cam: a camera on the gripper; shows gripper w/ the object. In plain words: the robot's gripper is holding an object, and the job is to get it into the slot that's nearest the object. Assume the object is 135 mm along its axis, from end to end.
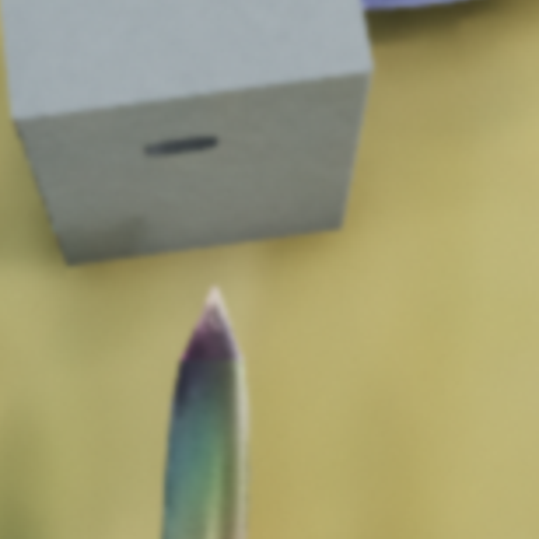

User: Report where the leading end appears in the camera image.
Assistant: (215,286)
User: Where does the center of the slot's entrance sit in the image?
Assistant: (180,146)
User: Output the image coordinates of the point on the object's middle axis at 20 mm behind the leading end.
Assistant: (210,386)
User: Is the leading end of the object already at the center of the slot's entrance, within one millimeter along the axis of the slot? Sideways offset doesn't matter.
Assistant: No
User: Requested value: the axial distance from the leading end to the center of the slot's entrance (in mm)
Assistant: 33
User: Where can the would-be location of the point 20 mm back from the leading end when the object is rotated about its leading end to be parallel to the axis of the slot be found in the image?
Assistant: (229,386)
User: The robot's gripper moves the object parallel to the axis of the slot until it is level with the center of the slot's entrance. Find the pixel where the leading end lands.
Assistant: (193,132)
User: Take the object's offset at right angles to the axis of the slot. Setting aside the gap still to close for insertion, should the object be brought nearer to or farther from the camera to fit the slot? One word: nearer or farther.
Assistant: farther
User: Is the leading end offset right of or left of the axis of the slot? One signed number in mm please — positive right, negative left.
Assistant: 3
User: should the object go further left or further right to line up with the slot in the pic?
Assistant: further left
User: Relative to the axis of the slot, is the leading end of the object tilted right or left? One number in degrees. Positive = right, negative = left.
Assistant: 10
